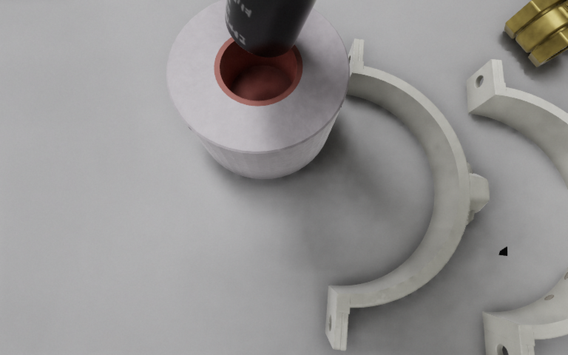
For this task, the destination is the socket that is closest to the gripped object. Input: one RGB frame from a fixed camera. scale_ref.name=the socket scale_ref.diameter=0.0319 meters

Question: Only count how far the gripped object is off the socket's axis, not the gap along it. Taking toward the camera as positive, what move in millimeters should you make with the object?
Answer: 9.2 mm
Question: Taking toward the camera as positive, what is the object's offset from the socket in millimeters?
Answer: -9.2 mm
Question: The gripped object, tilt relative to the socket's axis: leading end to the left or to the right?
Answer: Left
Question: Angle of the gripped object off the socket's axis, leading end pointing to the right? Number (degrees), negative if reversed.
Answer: -15
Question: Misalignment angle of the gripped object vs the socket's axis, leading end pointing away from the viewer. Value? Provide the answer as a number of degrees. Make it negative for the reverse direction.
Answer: 6
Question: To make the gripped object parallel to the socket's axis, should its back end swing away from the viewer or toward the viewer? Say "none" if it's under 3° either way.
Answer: Away
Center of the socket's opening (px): [258, 65]
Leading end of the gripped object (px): [262, 25]
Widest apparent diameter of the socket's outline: 77 px
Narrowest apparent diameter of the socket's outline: 67 px
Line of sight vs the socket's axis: 37°
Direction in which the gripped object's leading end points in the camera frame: [-0.29, 0.16, 0.94]
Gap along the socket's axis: 10.9 mm
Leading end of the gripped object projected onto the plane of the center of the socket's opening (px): [263, 46]
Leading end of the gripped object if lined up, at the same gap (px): [256, 46]
